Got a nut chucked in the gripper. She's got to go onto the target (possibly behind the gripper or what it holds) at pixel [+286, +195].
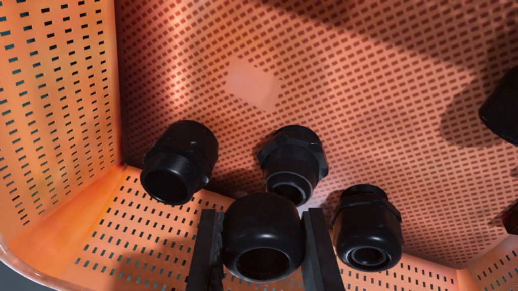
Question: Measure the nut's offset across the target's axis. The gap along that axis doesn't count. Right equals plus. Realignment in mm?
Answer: 11 mm
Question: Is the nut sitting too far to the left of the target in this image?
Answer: Yes
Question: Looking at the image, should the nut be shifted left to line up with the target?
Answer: No
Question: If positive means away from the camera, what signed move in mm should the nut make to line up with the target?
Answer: -3 mm
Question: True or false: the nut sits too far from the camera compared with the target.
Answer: True
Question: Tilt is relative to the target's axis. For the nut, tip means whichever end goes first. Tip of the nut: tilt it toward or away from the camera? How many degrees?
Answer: Toward, 4°
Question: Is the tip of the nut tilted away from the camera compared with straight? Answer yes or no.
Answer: yes
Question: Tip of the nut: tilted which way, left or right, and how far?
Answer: 12° to the left
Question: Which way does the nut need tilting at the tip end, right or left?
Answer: Right
